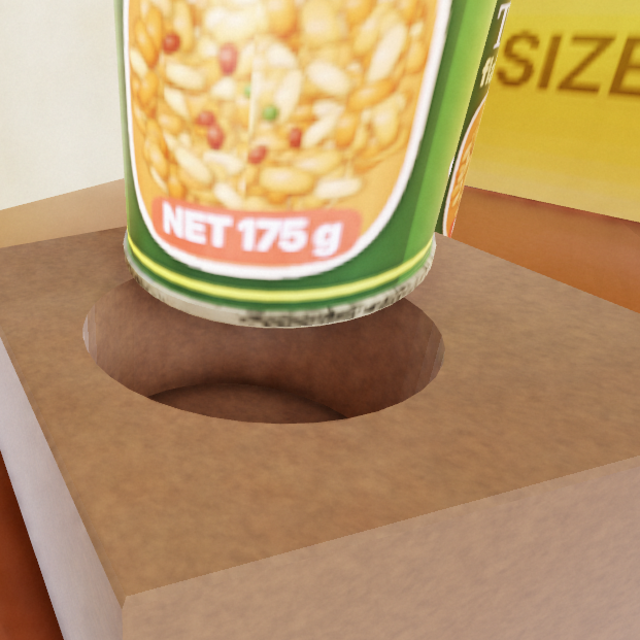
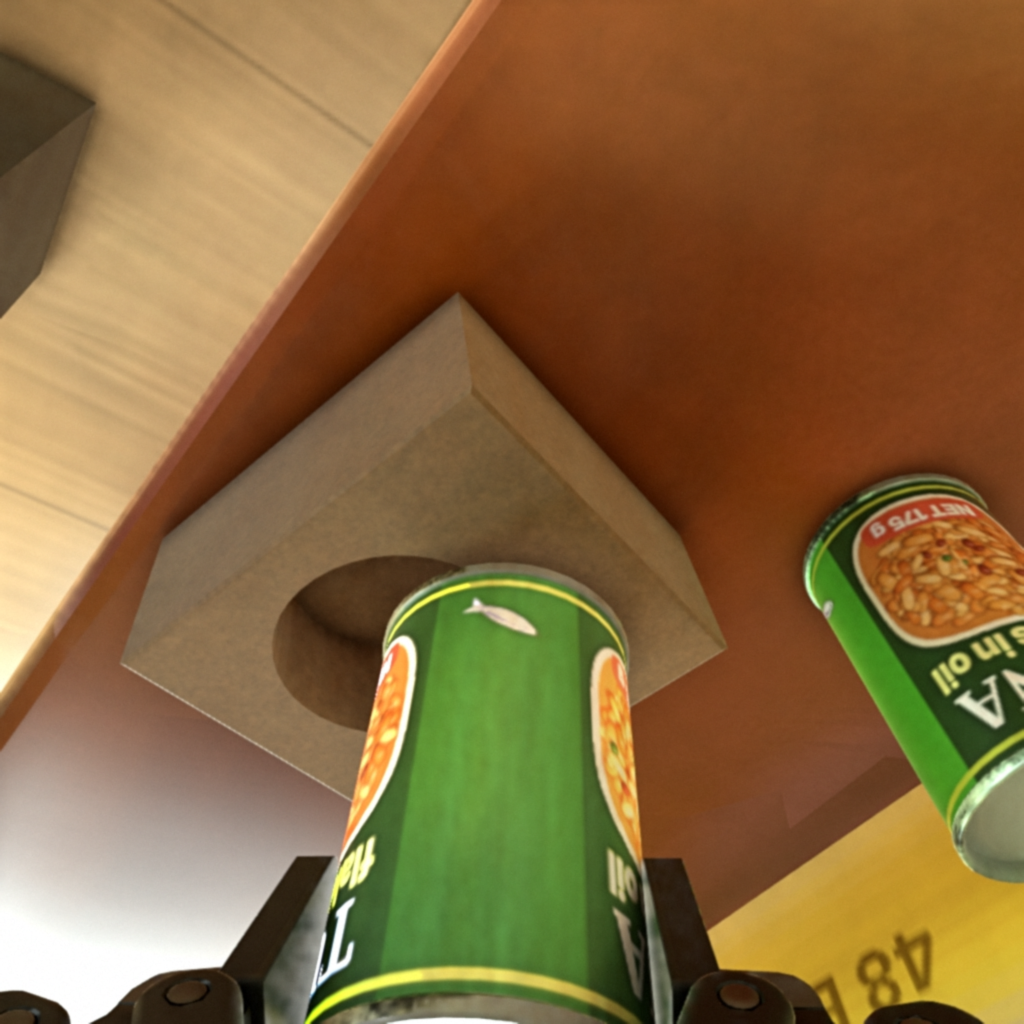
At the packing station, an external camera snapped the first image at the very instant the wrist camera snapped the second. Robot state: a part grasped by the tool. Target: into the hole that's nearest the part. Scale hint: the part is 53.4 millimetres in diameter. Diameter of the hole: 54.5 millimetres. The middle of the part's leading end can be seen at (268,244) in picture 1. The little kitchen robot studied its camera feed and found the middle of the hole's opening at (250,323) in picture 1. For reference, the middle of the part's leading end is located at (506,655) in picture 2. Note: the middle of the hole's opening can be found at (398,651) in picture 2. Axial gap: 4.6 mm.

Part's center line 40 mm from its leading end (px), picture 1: (290,5)
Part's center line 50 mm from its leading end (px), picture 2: (492,861)
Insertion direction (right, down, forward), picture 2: [-0.11, -0.58, 0.81]
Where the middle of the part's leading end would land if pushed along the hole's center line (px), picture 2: (503,640)
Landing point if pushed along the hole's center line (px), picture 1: (265,267)
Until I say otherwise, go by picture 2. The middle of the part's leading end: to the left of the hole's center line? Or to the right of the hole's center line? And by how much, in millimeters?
Right, 23.6 mm
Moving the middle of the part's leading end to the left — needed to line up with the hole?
Yes
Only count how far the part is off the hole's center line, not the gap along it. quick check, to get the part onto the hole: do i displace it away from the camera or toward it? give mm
away from the camera, 0.6 mm
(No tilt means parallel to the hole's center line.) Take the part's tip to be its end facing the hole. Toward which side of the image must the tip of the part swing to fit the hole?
Left
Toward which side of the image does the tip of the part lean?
Right
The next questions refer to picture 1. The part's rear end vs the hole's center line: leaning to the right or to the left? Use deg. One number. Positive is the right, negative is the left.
-1
